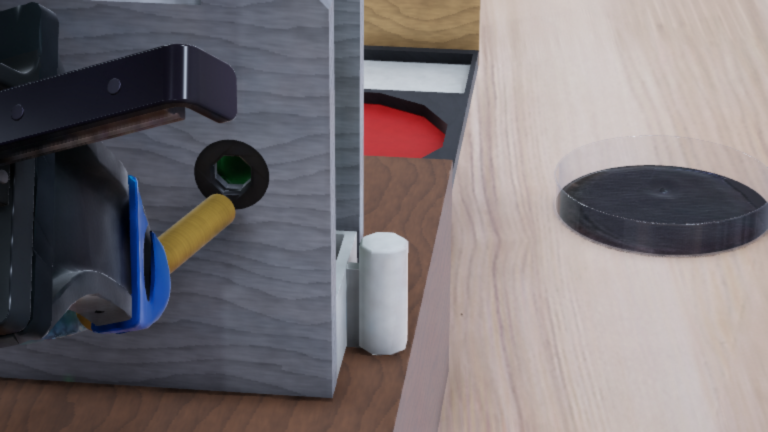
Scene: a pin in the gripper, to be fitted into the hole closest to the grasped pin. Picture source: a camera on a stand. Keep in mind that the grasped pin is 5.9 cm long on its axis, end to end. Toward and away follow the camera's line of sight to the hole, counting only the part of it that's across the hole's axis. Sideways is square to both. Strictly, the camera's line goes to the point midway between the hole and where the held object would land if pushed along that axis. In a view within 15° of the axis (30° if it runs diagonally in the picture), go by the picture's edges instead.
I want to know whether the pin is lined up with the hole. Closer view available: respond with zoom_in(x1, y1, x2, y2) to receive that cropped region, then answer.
zoom_in(70, 100, 250, 280)
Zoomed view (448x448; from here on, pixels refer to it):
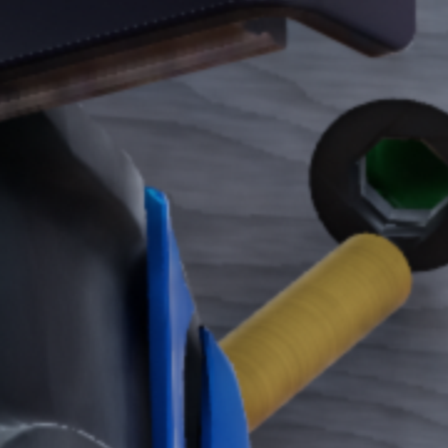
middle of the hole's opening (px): (403, 185)
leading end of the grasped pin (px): (376, 271)
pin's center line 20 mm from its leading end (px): (275, 353)
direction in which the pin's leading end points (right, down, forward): [0.38, -0.37, 0.84]
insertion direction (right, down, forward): [0.14, -0.42, 0.90]
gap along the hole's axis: 9.3 mm
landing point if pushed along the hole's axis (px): (397, 229)
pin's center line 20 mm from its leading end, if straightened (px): (329, 364)
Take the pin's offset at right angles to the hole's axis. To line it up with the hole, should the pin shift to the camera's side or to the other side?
the camera's side
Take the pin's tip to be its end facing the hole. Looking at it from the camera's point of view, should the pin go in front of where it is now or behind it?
front
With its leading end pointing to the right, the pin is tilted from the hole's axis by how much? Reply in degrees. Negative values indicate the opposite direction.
14
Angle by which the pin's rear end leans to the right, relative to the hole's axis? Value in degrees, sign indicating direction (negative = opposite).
-14
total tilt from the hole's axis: 15 degrees
